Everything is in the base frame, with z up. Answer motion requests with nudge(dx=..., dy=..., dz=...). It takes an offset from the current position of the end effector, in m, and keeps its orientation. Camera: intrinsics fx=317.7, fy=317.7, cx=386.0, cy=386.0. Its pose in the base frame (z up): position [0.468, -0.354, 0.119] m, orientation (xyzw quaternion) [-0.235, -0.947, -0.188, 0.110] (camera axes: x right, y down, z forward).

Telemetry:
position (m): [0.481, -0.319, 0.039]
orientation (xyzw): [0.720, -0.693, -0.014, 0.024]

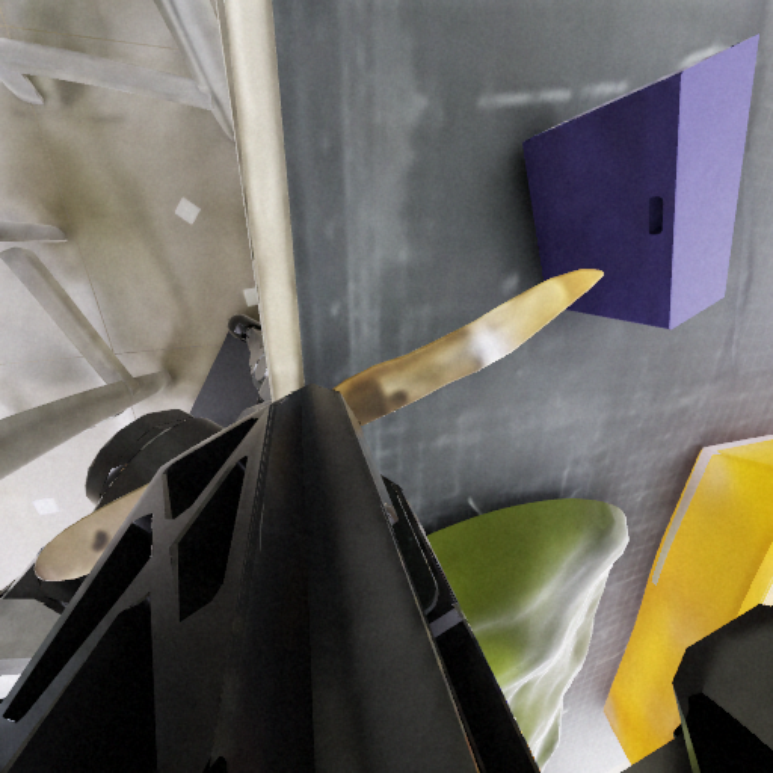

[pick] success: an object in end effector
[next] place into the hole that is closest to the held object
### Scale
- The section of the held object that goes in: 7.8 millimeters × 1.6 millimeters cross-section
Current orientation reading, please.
[0.720, -0.693, -0.014, 0.024]
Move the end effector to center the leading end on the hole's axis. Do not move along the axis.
nudge(dx=0.000, dy=-0.003, dz=-0.008)
